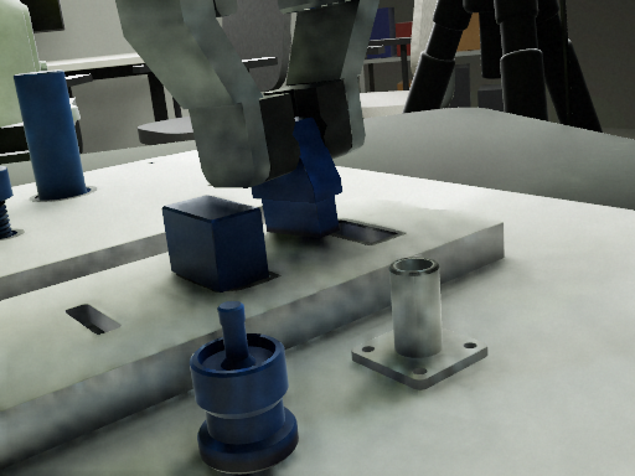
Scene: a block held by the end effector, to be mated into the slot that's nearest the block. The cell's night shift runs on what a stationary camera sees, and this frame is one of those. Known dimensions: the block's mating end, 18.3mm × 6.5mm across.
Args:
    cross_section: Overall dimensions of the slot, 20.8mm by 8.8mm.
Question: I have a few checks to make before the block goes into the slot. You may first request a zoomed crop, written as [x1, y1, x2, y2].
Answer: [110, 60, 450, 400]
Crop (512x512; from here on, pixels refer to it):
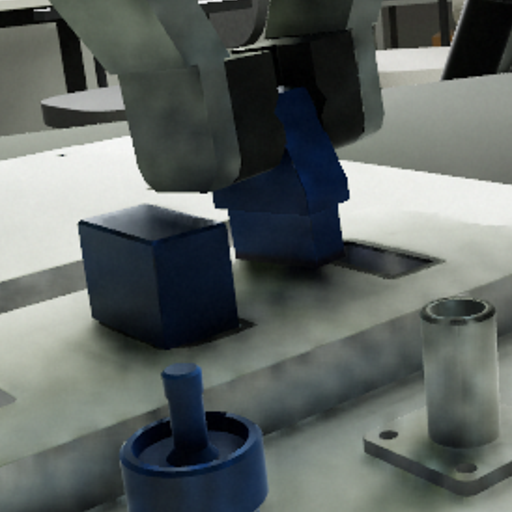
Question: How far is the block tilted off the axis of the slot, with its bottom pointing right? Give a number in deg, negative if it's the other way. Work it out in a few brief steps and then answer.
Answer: Bottom at [289, 257]
10 mm back along its center line: [279, 196]
If it were straight, that would be at [283, 196]
The difference has a component of 3.5 px left
At about 6.43 px/mm, that's 3.5 / 6.43 = 0.5 mm
Its rear end leans asin(0.5 / 10) = 3° that way, so its bottom points right
Final answer: 3
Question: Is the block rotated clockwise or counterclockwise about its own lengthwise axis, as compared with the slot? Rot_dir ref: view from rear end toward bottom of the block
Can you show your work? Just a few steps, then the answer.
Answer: Across its bottom, its midline runs from [275, 263] to [303, 251]
Matched to the slot, that would run from [273, 263] to [305, 252]
So it's rolled about 9° counterclockwise
Final answer: Counterclockwise
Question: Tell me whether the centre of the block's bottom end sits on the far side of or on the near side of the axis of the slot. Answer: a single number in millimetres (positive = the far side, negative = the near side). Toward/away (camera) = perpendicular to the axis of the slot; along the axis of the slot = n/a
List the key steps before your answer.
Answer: Bottom at [289, 257], slot at [368, 257]
Gap along the axis ≈ 1.0 mm
Pushed straight in, it lands at [290, 263]
Its miss has a component of 0.6 px to the far side
Scale that way ≈ 1.78 px/mm
Offset = 0.6 / 1.78 = 0.3 mm
Final answer: 0.3
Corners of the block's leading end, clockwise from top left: [235, 259], [263, 247], [345, 256], [317, 268]
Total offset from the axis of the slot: 12.5 mm
